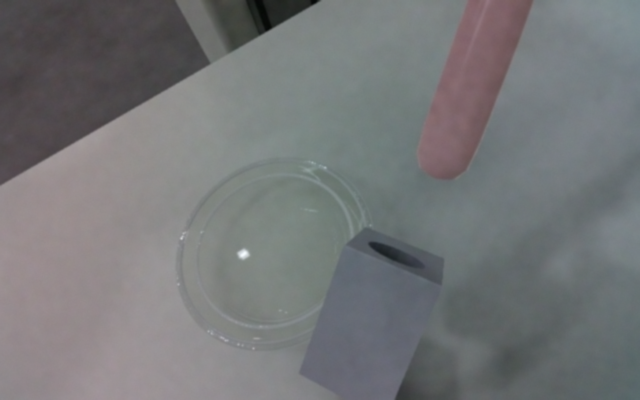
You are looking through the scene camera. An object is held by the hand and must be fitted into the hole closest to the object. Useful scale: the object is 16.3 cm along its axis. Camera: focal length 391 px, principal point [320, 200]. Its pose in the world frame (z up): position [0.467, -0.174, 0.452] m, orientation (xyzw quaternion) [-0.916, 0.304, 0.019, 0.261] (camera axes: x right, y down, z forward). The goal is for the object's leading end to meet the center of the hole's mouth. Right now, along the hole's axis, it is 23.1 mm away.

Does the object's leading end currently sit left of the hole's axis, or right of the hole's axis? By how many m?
0.0023 m right
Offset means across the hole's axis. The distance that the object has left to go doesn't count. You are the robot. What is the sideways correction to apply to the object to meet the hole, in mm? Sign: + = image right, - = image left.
-2.3 mm
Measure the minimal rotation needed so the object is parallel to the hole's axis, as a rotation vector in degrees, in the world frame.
[-6, 11, 1]
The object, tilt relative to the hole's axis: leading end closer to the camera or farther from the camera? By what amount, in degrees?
12° farther
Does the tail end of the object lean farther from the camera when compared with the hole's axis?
no
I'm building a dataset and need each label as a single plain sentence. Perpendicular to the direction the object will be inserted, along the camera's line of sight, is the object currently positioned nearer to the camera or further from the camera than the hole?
It is positioned further from the camera.
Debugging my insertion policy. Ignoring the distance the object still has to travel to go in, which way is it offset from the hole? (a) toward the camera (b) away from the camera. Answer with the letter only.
b
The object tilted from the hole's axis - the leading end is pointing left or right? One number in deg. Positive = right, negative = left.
1
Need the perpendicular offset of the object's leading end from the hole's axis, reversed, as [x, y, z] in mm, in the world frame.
[-3.6, -0.2, 4.8]
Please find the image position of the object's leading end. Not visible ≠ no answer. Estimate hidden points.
[435, 177]
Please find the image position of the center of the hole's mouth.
[396, 254]
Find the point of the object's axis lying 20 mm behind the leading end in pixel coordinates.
[461, 105]
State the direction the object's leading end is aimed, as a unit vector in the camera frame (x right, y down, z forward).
[-0.21, 0.88, 0.41]
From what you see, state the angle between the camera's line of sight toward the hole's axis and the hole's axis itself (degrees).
73
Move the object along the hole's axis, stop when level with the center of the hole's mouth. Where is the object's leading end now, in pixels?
[405, 252]
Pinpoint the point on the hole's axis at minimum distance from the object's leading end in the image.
[426, 176]
